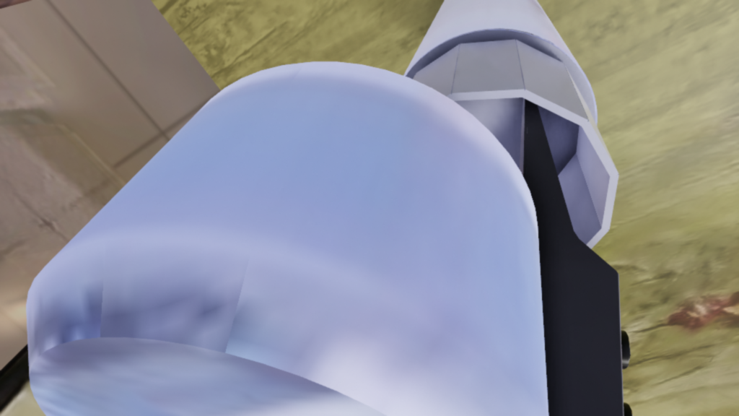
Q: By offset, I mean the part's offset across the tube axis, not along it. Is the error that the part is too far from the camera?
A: No
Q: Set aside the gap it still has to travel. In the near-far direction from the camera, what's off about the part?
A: It's too near the camera.
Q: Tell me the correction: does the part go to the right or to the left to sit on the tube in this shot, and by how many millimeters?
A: To the right, 21.4 millimeters
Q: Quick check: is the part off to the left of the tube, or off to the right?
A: It's off to the left.
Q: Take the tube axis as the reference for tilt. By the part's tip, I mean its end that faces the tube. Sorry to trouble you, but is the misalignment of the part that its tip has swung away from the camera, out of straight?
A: No
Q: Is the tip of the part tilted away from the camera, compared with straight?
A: No
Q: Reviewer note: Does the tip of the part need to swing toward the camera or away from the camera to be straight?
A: The tip needs to swing 7° away from the camera.
